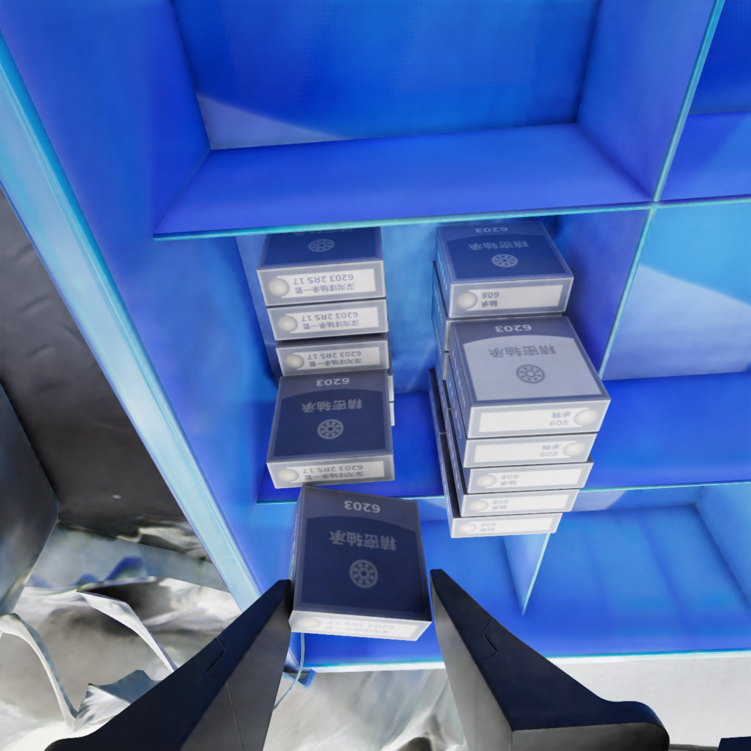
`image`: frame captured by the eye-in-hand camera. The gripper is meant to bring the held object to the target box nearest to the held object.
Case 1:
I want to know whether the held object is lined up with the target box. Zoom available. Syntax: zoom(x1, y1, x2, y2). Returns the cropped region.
zoom(150, 320, 500, 670)
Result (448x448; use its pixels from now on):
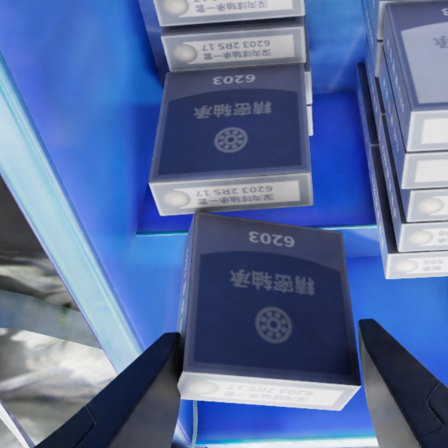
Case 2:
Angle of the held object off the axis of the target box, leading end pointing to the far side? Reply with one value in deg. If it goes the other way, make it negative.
1
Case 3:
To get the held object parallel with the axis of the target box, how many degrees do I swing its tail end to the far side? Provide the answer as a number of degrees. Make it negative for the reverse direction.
1
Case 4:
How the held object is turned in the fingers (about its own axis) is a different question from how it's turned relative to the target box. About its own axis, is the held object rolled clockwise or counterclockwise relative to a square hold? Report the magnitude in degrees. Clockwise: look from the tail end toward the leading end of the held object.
Clockwise, 20°
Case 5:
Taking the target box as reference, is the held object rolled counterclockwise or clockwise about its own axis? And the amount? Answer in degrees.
Clockwise, 20°
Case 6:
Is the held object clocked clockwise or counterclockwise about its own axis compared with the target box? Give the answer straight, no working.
Clockwise
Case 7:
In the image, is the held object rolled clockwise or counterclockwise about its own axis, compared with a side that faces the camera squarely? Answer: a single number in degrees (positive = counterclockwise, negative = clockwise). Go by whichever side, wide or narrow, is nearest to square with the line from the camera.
-16
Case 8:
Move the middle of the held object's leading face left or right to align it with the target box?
Left
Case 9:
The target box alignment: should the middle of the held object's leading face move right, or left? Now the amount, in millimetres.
Left, 5 mm
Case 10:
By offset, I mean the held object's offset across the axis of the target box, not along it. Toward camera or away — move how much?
2 mm away from the camera.
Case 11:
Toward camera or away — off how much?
2 mm toward the camera.
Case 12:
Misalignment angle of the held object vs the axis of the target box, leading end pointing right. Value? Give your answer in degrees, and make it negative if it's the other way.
-1
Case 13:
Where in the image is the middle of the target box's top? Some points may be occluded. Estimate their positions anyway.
(249, 125)
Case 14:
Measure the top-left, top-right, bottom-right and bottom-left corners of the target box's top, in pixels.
(182, 114), (312, 105), (314, 137), (189, 145)
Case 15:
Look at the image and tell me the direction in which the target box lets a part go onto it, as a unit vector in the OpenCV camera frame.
[-0.03, -0.68, 0.74]
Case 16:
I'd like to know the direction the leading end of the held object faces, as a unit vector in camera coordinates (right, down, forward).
[-0.04, -0.66, 0.75]
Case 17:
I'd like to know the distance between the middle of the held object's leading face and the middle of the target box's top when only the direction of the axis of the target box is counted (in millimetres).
47 mm
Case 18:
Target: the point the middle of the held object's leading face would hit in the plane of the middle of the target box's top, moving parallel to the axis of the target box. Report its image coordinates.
(263, 121)
